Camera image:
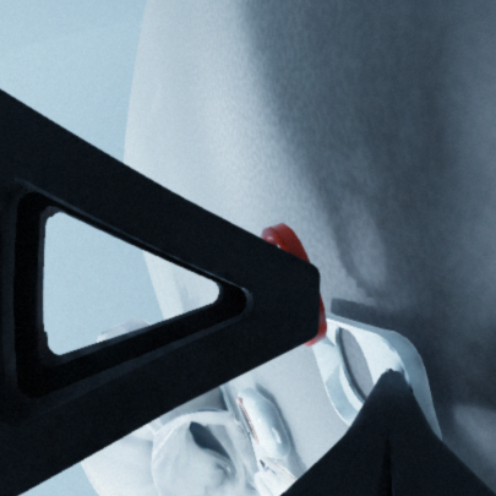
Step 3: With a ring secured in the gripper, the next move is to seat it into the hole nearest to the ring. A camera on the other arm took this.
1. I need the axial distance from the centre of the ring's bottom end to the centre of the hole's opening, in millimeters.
8.9 mm

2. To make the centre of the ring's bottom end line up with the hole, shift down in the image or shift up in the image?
down

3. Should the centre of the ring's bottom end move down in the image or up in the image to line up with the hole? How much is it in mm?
down, 28.7 mm

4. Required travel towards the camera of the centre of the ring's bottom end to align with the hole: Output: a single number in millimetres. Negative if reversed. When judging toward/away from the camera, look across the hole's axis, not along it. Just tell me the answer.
-13.4

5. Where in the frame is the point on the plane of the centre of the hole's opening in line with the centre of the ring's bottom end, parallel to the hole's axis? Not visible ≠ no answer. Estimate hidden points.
x=333, y=270

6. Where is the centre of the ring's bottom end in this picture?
x=299, y=282

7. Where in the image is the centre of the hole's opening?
x=361, y=386

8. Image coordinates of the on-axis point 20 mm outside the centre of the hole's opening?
x=291, y=418

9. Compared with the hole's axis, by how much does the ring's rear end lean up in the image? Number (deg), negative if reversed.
-1
